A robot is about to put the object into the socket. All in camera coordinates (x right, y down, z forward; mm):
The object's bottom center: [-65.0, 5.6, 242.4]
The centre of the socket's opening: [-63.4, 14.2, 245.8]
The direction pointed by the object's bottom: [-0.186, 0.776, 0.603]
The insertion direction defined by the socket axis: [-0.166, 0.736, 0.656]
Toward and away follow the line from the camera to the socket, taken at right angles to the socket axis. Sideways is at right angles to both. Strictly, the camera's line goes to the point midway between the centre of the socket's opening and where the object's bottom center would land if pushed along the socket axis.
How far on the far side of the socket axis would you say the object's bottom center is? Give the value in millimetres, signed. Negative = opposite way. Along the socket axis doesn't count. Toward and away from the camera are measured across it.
+4

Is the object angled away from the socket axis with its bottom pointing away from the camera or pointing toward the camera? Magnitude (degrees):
toward, 3 deg

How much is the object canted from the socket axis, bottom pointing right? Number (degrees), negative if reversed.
-2
